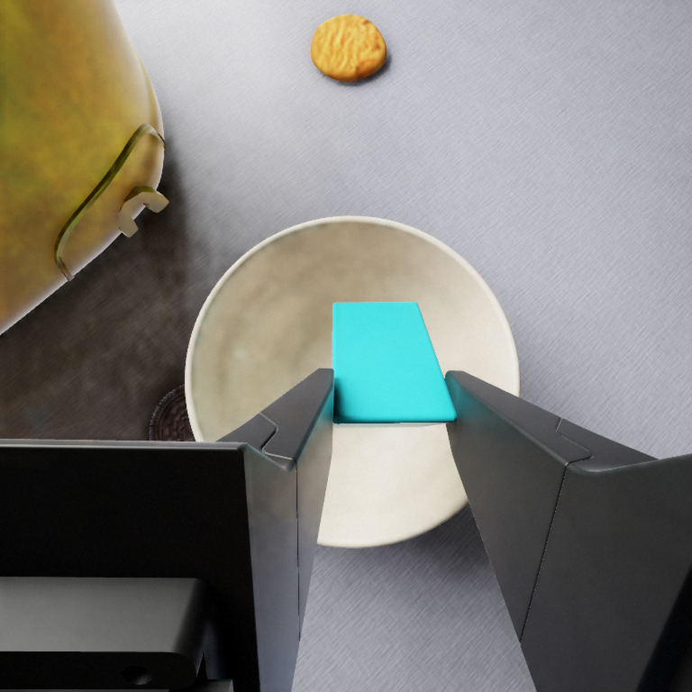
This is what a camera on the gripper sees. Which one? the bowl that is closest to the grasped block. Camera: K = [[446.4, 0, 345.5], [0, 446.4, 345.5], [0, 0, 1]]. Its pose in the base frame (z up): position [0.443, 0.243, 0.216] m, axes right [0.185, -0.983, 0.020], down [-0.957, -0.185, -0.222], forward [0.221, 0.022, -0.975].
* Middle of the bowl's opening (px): x=353, y=367
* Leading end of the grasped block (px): x=377, y=363
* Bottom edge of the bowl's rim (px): x=354, y=541
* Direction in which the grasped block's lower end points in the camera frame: [-0.02, 0.23, 0.97]
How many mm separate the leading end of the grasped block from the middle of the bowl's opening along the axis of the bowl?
Can't tell exactly when looking along the axis: roughly 7 to 24 mm. A side view would settle it.
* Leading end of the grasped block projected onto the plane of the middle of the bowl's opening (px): x=373, y=370
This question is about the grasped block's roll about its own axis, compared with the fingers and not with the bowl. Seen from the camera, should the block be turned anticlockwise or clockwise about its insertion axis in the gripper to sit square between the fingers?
Clockwise
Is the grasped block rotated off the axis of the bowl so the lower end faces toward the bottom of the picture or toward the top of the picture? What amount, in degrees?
0°
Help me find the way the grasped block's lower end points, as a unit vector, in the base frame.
[0.00, 0.00, -1.00]
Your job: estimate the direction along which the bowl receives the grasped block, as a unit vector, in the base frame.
[0.00, 0.00, -1.00]
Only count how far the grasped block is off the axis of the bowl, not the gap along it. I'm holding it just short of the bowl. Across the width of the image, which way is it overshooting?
To the right.
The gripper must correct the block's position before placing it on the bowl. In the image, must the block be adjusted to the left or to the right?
To the left
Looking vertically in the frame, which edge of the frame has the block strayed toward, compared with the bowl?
The bottom edge
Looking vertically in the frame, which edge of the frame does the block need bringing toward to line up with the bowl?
The top edge
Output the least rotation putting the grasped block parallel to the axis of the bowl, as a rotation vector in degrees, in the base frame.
[0, 0, 0]
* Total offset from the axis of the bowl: 7.0 mm
